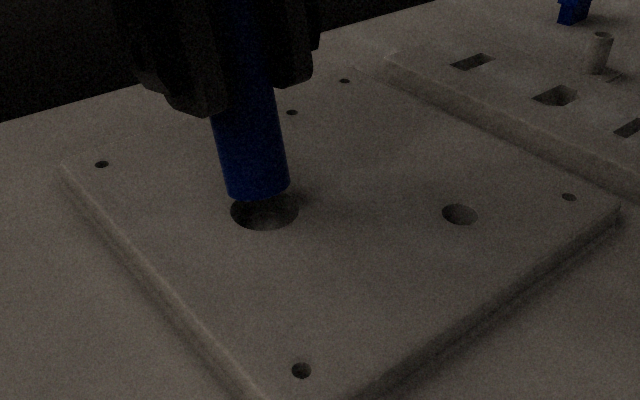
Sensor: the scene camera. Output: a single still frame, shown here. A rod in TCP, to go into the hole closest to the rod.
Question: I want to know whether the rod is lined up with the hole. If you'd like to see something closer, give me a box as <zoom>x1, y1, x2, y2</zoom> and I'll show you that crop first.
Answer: <zoom>60, 0, 390, 330</zoom>
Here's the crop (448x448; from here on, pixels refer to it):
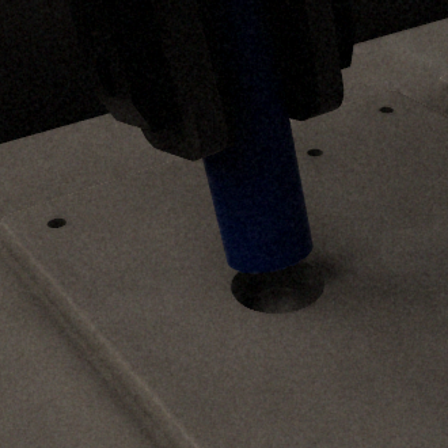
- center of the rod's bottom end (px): [270, 255]
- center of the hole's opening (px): [278, 283]
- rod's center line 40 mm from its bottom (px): [224, 35]
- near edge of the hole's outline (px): [279, 312]
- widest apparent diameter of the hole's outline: 92 px
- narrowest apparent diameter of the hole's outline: 55 px
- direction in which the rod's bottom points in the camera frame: [0.15, 0.89, 0.43]
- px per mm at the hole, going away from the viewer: 3.2
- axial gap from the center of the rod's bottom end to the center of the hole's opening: 6 mm
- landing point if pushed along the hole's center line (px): [271, 279]
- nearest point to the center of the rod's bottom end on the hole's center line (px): [277, 259]
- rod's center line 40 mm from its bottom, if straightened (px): [260, 44]

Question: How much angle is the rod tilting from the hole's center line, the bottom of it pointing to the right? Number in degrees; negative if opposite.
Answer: 9

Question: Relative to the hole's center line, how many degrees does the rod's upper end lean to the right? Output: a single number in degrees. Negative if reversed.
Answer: -9

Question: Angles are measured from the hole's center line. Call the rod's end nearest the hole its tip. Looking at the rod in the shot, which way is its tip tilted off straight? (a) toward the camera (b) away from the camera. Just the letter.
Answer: a

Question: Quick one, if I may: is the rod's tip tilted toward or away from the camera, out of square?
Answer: Toward

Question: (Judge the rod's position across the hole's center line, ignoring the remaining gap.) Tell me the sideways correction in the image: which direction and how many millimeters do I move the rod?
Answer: Right, 1 mm

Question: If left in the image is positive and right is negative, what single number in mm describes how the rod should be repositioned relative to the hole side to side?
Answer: -1 mm

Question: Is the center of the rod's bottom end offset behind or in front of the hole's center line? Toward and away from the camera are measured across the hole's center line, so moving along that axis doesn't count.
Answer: behind

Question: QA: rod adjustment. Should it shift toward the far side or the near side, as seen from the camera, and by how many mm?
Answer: Near side, 1 mm
